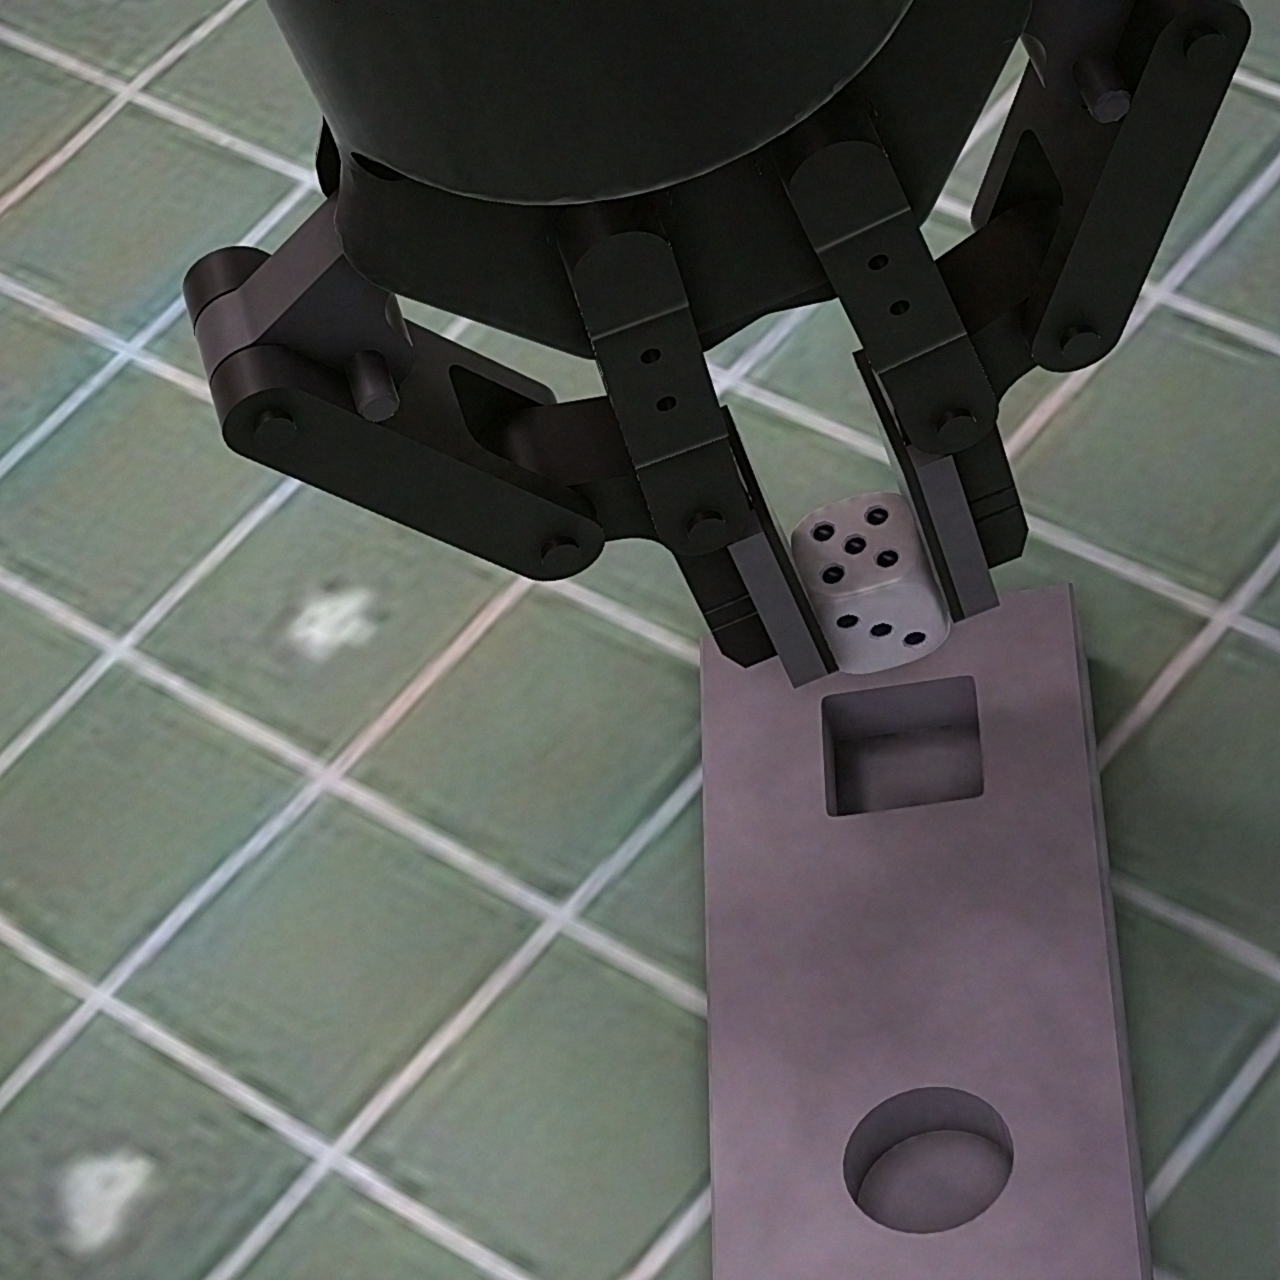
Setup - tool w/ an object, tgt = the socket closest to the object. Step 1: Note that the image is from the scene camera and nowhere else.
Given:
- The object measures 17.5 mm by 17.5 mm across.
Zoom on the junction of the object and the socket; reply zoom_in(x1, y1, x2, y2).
zoom_in(680, 430, 1160, 910)
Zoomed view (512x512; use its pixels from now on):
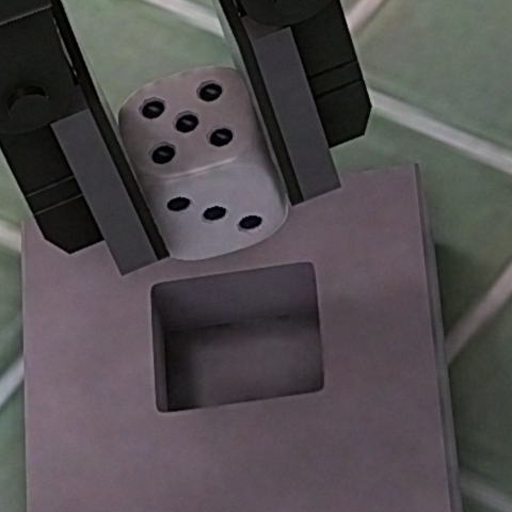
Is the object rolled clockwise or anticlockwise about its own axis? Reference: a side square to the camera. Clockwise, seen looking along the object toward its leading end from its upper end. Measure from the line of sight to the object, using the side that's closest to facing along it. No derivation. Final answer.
clockwise
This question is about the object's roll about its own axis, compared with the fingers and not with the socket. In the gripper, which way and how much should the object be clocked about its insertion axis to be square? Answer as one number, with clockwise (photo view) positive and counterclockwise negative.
-7°
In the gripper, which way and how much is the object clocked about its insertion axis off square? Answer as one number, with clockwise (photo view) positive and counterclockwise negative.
7°
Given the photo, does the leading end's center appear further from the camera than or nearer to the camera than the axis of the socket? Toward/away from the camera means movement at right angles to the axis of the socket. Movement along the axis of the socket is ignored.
further
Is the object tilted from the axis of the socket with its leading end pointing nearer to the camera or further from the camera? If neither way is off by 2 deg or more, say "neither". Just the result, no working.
further
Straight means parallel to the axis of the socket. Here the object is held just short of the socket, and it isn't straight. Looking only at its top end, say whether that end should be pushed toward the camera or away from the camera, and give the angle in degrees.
Away from the camera, 2°
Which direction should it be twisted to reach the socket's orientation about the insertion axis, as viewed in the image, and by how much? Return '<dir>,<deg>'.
clockwise,7
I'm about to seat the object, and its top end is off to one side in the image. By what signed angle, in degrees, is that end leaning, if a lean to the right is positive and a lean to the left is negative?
-5°
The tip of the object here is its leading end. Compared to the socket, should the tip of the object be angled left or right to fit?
Left.
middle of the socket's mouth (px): [236, 336]
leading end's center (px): [219, 203]
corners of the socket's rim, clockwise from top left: [149, 283], [314, 260], [325, 390], [156, 414]
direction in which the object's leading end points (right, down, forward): [0.29, 0.58, 0.76]
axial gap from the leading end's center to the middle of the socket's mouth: 22 mm
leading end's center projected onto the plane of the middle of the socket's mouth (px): [247, 311]
